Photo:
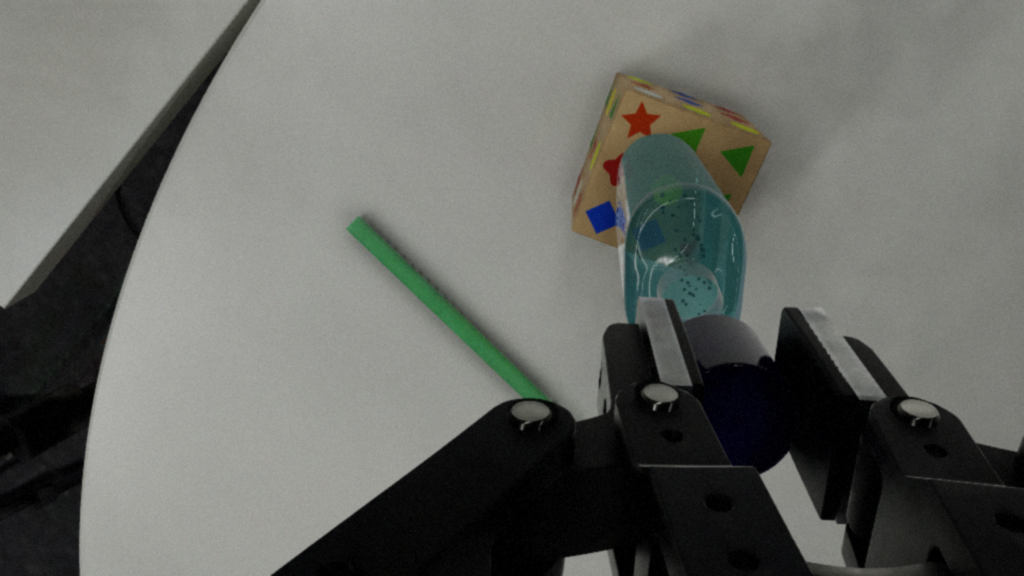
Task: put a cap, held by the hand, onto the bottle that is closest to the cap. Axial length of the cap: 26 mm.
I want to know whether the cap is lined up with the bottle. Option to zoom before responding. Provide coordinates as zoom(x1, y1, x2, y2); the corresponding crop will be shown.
zoom(580, 170, 920, 510)
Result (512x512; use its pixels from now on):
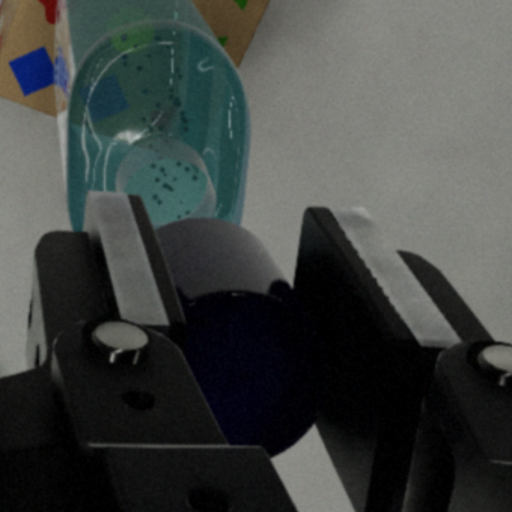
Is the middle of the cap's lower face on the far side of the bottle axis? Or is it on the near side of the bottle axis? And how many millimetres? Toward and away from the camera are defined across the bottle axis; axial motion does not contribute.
far side, 0.1 mm
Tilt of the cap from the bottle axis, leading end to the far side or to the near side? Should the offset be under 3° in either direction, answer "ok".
ok
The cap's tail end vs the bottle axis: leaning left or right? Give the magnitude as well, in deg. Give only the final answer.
right, 1°
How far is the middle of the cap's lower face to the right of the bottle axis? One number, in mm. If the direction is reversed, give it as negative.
-0.1
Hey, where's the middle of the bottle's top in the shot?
[163, 182]
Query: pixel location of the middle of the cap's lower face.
[197, 294]
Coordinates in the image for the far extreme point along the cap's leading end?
[219, 365]
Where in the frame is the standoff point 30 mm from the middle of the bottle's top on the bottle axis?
[185, 254]
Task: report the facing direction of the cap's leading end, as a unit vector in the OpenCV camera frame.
[0.08, -0.31, 0.95]
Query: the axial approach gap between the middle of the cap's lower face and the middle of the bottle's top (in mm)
43.2 mm
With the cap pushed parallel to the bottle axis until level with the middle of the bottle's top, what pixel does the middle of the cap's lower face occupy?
[163, 182]
